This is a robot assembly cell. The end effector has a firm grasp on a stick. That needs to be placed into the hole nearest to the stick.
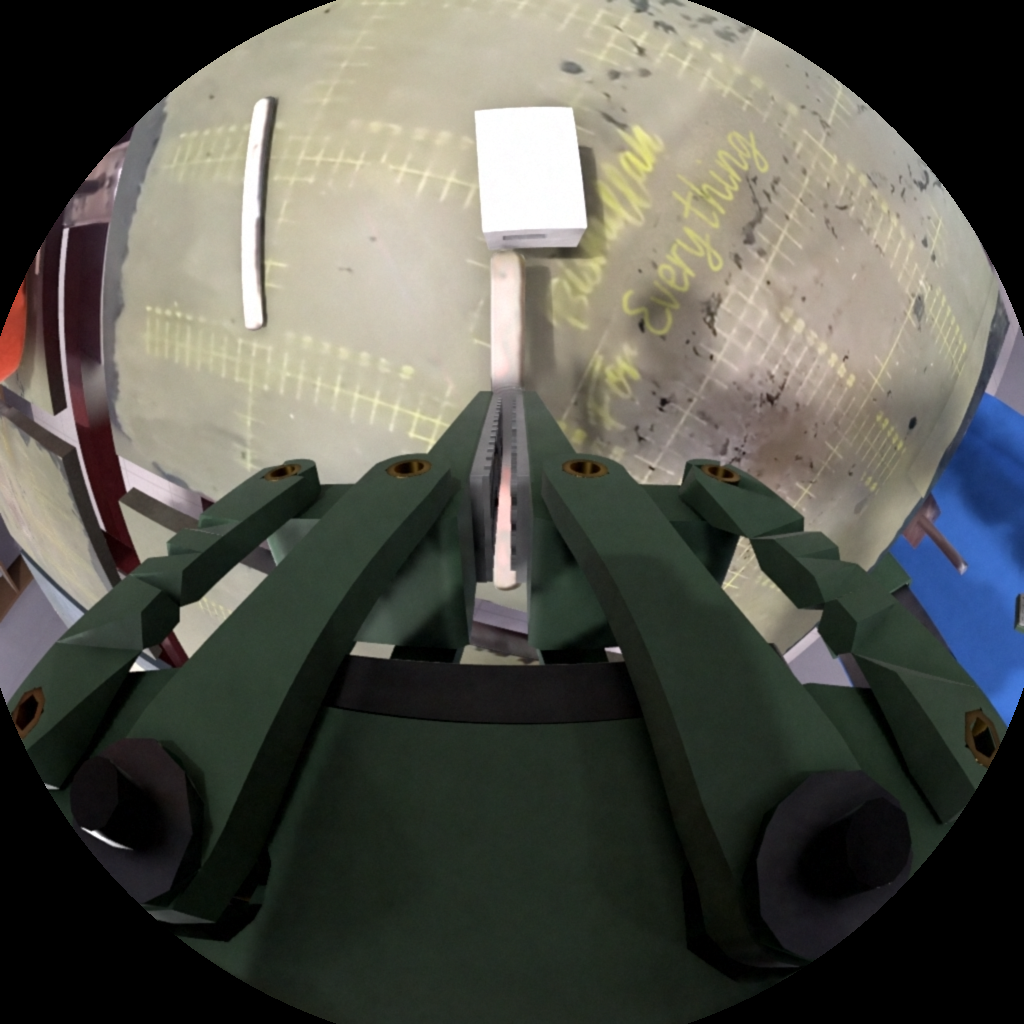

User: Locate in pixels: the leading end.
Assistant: [508, 250]

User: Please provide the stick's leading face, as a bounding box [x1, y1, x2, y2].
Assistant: [493, 249, 523, 252]

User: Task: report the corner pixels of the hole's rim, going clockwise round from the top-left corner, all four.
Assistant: [502, 235], [547, 233], [546, 238], [502, 240]

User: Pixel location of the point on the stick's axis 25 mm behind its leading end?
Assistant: [507, 322]

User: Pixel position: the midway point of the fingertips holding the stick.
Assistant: [507, 427]

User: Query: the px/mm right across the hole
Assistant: 3.3

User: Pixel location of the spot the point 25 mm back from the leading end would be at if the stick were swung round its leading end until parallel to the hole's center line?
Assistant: [513, 322]

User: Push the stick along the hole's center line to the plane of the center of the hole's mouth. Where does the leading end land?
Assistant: [507, 244]

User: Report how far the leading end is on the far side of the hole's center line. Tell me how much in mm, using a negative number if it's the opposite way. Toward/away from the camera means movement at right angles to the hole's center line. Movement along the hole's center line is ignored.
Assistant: 7.6

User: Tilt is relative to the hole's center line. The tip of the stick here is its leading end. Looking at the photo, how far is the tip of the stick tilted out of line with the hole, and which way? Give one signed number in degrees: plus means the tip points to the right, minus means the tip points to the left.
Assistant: 4°

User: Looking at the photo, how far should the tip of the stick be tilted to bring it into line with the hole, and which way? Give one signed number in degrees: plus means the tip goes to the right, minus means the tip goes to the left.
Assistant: -4°

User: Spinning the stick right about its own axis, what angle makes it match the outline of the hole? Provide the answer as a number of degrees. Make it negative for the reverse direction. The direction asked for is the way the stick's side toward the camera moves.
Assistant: -10

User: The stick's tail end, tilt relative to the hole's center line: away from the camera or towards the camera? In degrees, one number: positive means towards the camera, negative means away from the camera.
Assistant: 0
